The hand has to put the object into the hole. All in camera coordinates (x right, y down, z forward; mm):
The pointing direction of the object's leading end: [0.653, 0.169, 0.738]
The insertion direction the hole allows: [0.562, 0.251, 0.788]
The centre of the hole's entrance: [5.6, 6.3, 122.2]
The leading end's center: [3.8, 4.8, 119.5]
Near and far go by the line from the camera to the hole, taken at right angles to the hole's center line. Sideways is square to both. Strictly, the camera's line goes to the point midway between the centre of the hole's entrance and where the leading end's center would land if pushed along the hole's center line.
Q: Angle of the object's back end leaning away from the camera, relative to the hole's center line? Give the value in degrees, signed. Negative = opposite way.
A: 4
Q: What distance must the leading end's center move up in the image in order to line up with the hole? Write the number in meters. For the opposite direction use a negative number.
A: -0.0006
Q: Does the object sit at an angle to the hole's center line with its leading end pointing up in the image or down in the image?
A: Up
